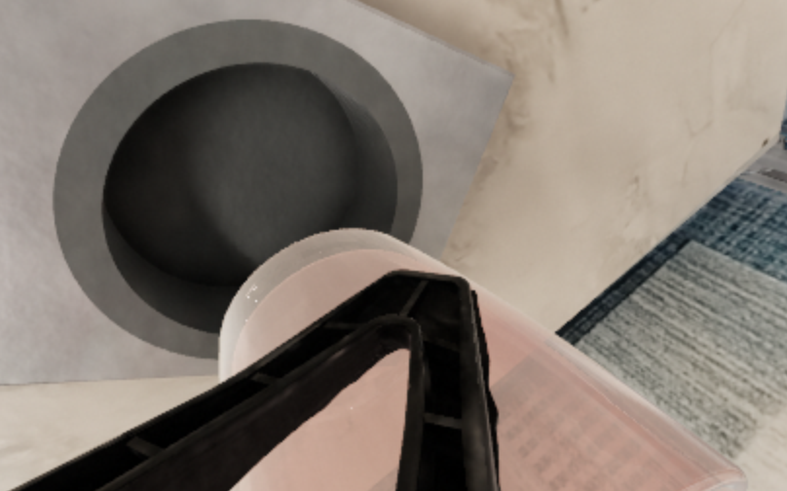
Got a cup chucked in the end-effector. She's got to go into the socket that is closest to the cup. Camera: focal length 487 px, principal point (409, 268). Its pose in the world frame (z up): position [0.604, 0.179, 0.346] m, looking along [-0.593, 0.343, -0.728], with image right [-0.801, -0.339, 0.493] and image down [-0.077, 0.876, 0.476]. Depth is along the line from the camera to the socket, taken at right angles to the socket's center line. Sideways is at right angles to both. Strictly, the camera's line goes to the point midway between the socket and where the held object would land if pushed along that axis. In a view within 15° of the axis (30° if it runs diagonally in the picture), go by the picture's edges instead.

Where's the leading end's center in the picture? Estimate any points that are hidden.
(330, 321)
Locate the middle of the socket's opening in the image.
(271, 216)
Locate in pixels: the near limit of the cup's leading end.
(278, 248)
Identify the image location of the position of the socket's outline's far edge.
(332, 306)
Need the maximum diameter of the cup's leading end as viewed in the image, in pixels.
218
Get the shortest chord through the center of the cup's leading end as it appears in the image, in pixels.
156
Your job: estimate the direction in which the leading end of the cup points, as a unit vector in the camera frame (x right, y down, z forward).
[-0.49, -0.51, 0.71]
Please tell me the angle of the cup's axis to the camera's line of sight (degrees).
44
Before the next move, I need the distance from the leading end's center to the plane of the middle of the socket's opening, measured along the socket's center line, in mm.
9
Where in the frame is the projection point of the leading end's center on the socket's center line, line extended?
(281, 231)
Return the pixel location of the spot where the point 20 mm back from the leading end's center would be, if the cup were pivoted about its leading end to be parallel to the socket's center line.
(359, 365)
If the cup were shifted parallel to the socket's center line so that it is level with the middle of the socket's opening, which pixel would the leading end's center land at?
(319, 305)
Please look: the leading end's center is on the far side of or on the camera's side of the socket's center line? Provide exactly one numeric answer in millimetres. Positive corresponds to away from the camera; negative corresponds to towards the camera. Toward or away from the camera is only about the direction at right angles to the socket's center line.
33
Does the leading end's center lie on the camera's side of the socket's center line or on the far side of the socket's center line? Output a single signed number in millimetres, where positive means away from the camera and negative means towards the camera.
33
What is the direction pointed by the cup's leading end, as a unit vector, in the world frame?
[0.01, -0.04, -1.00]
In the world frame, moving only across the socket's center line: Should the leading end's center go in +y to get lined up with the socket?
No
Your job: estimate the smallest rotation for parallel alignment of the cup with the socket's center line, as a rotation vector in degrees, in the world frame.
[2, 1, 0]
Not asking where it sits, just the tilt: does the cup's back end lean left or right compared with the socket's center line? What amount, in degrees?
1 degree left
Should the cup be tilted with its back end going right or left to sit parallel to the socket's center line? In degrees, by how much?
1 degree right
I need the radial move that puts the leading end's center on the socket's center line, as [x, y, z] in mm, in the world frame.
[21.3, -25.7, 0.0]
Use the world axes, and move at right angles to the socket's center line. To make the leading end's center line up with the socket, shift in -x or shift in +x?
+x
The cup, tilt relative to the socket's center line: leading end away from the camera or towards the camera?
Towards
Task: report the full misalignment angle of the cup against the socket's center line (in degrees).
2
